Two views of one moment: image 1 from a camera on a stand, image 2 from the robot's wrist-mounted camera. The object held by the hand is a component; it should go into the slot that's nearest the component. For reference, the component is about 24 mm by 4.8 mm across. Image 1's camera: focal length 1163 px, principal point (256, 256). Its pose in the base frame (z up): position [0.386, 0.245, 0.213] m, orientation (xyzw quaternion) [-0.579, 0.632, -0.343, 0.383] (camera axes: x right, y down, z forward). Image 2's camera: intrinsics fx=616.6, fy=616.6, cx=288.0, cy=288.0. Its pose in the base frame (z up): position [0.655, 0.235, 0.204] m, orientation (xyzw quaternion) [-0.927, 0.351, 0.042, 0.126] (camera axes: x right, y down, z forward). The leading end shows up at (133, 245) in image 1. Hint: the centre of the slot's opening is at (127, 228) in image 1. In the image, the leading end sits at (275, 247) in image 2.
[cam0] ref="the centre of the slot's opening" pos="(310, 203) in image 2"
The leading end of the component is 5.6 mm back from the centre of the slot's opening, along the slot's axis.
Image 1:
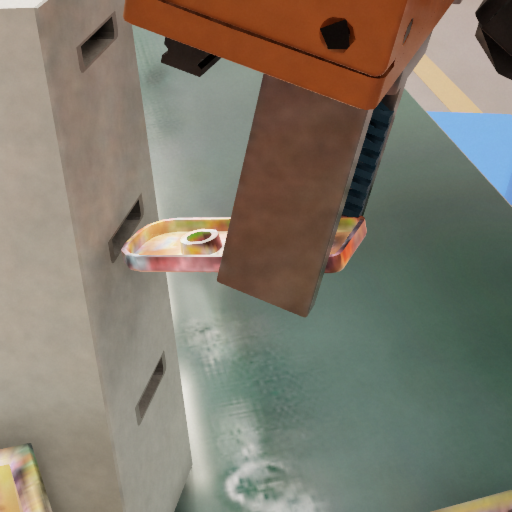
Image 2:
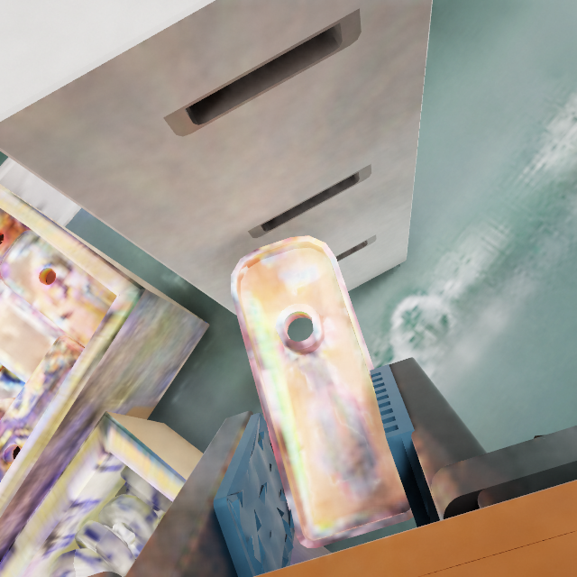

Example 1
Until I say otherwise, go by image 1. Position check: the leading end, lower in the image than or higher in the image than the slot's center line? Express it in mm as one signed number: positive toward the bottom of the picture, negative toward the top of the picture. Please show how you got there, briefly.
Leading end at (133, 245), slot at (127, 228)
Gap along the axis ≈ 5.6 mm
Pushed straight in, it lands at (113, 244)
Its miss has a component of 17.0 px toward the bottom of the picture
Scale that way ≈ 3.69 px/mm
Offset = 17.0 / 3.69 = 4.6 mm
Answer: 4.6
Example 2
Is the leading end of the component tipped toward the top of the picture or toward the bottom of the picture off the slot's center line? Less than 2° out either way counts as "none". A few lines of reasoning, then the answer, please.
Leading end at (133, 245)
50 mm back along its center line: (309, 244)
If it were straight, that would be at (319, 248)
The difference has a component of 3.8 px toward the top of the picture
At about 3.97 px/mm, that's 3.8 / 3.97 = 1.0 mm
Its rear end leans asin(1.0 / 50) = 1° that way, so its leading end points toward the bottom of the picture
Answer: none
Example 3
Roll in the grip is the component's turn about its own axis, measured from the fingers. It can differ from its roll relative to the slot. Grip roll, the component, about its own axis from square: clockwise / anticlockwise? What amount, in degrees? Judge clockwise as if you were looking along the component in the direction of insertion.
clockwise, 3°
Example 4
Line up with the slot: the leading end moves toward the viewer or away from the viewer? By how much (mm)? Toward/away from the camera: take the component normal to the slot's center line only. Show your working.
Image 1: leading end at (133, 245), slot at (127, 228)
Image 2: leading end at (275, 247), slot at (310, 203)
Let g be the gap along the axis, d the offset away from image 1's camera, and s the offset downward in image 1
s ≈ 4.6 mm
In image 1 it looks 1.7 mm out along the axis: 0.95 g + 0.32 d = 1.7
In image 2 it looks -11.7 mm across the axis (right is positive): 0.86 d - 0.51 s = -11.7
Solving: g = 5.5 mm, d = -10.9 mm
Answer: away, 10.9 mm
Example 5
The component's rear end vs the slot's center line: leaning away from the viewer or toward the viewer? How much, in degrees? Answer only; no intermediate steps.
toward, 12°
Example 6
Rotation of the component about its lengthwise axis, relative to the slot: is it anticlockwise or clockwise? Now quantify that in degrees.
clockwise, 2°
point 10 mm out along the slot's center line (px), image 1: (161, 228)
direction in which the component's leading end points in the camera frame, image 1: [-0.91, 0.00, 0.41]
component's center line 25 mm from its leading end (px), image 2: (307, 351)
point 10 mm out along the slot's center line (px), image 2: (331, 239)
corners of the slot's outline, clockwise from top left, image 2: (260, 225), (358, 171), (359, 181), (265, 232)
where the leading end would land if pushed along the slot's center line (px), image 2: (264, 226)
